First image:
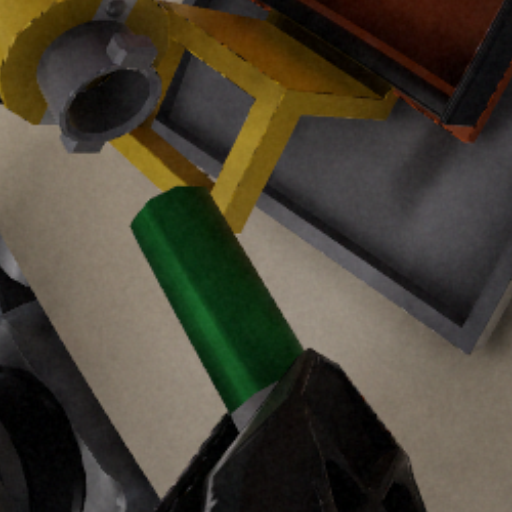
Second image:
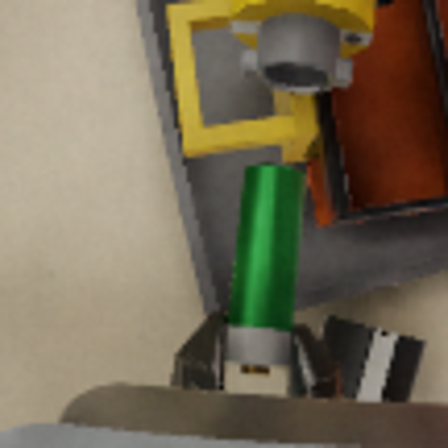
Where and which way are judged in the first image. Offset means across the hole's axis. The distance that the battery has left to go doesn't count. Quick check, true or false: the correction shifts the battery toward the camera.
True

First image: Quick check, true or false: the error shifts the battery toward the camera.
False
